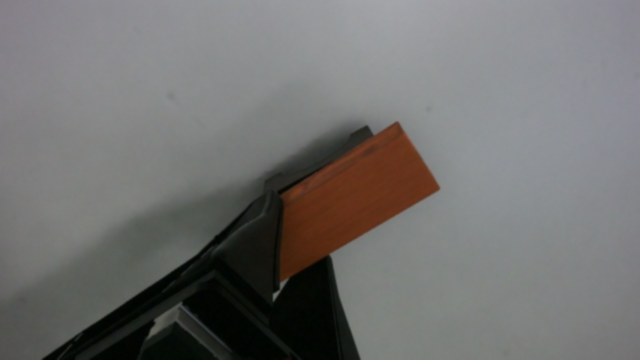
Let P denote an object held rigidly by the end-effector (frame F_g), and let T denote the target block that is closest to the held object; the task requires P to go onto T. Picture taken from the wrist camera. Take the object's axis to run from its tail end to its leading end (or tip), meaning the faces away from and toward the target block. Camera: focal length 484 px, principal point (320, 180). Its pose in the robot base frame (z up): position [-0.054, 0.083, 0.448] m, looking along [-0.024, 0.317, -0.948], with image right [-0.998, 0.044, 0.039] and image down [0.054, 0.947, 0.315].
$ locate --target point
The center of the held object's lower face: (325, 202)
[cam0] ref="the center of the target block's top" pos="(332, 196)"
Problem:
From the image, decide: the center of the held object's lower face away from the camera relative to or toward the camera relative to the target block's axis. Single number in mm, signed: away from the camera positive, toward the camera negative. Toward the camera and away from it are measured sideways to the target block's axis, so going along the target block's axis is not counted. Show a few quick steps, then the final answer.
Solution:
Leading end at (325, 202), target block at (332, 196)
Gap along the axis ≈ 12.1 mm
Pushed straight on, it lands at (324, 192)
Its miss has a component of 5.5 px toward the camera
Scale that way ≈ 2.07 px/mm
Offset = 5.5 / 2.07 = 2.7 mm
Answer: -2.7

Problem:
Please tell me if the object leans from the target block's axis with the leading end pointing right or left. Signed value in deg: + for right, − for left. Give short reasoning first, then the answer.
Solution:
Leading end at (325, 202)
10 mm back along its center line: (327, 214)
If it were straight, that would be at (327, 211)
The difference has a component of 0.6 px left
At about 2.45 px/mm, that's 0.6 / 2.45 = 0.2 mm
Its tail end leans asin(0.2 / 10) = 1° that way, so its leading end points right
Answer: 1

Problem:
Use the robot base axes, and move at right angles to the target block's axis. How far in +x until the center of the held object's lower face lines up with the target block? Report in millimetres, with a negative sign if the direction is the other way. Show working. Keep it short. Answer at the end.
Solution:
Move right ≈ 3.3 mm, along [-0.99, -0.11, 0.00]
Move away from the camera ≈ 2.6 mm, along [-0.11, 0.99, 0.00]
x: 3.3 × -0.99 + 2.6 × -0.11 = -3.6 mm
Answer: -3.6

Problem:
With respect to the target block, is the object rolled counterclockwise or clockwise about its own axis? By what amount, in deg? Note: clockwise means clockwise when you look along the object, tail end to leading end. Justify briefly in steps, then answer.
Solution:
Across its leading end, its midline runs from (244, 252) to (415, 147)
Matched to the target block, that would run from (238, 245) to (420, 156)
So it's rolled about 6° counterclockwise
Answer: 6° counterclockwise

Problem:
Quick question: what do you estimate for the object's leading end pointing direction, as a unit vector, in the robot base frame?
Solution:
[-0.01, -0.16, -0.99]

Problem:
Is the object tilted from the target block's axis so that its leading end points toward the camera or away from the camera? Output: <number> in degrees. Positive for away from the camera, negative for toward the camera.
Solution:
-9

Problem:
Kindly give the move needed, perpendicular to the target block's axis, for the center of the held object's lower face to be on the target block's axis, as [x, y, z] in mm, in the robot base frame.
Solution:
[-3.6, 2.2, 0.0]

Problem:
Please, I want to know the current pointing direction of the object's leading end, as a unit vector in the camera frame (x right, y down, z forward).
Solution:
[-0.04, -0.46, 0.89]

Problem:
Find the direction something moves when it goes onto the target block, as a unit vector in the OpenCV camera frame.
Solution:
[-0.04, -0.32, 0.95]
